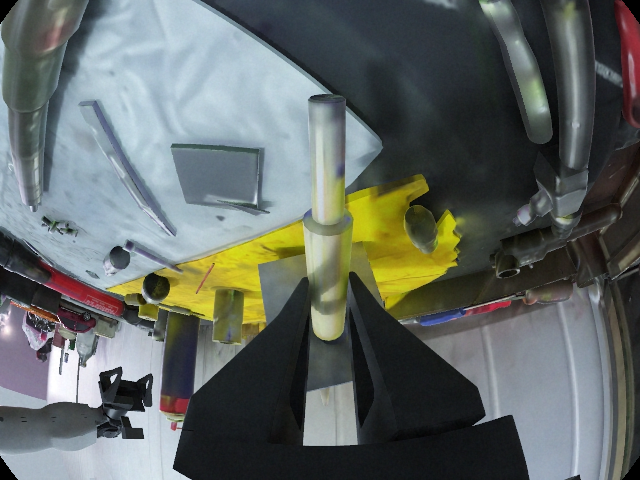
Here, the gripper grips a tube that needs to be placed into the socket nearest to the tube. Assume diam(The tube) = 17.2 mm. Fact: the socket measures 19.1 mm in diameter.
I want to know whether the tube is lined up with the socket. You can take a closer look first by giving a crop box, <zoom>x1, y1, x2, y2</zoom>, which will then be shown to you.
<zoom>270, 230, 390, 350</zoom>
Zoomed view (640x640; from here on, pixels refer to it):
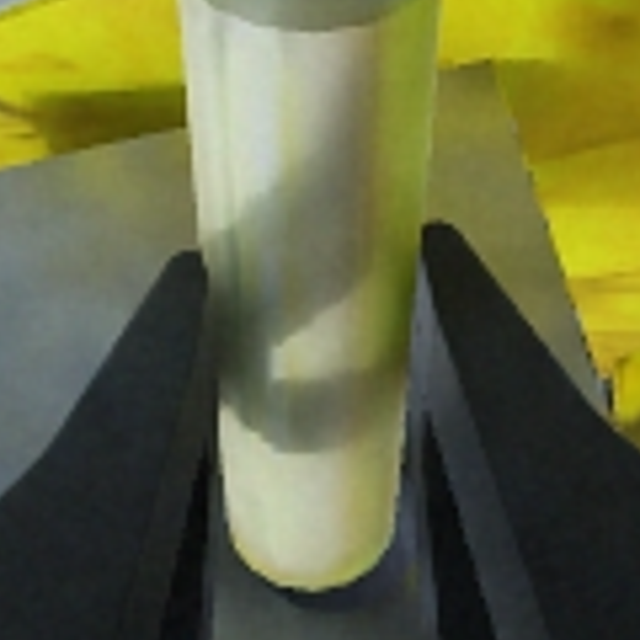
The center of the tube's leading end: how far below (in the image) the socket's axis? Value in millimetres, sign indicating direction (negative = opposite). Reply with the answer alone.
-0.1
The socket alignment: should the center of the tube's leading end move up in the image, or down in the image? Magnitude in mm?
0.1 mm down
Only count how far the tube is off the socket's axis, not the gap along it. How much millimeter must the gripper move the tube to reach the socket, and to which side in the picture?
2.1 mm to the right
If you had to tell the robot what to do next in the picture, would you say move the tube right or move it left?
I'd say move it right.
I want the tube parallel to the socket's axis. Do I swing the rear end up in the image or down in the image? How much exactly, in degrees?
18.1 degrees down
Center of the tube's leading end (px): [311, 518]
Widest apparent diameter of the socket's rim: 181 px
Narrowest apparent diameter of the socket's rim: 171 px
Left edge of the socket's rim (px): [241, 526]
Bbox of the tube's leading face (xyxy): [228, 447, 395, 593]
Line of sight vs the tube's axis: 27.9 degrees
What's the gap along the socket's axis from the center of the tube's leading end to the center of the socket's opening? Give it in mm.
Can't tell exactly when looking along the axis: about 1 to 17 mm. A look from the side would settle it.
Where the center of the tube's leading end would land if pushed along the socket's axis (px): [312, 524]
